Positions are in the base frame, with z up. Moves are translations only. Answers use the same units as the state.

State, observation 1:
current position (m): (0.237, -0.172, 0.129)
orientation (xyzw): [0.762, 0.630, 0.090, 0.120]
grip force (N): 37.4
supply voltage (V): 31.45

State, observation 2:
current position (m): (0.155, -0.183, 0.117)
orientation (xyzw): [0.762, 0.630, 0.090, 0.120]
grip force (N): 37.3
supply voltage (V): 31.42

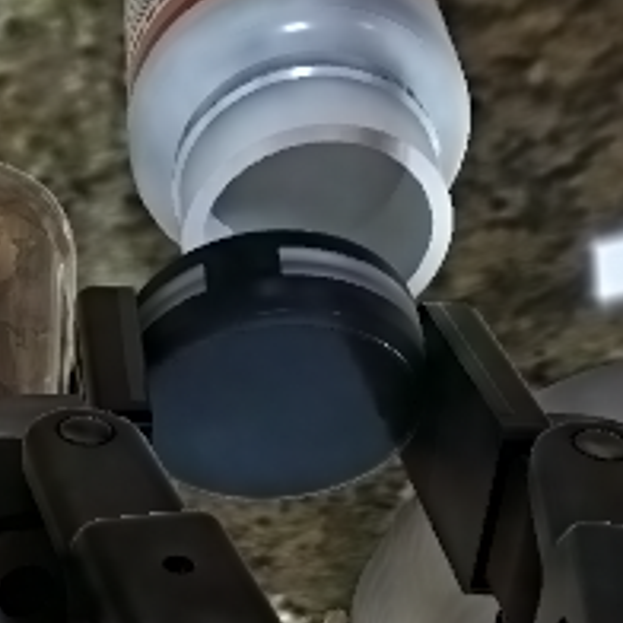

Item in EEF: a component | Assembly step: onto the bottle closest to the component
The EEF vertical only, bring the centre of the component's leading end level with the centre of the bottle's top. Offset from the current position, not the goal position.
(0.000, 0.000, -0.012)
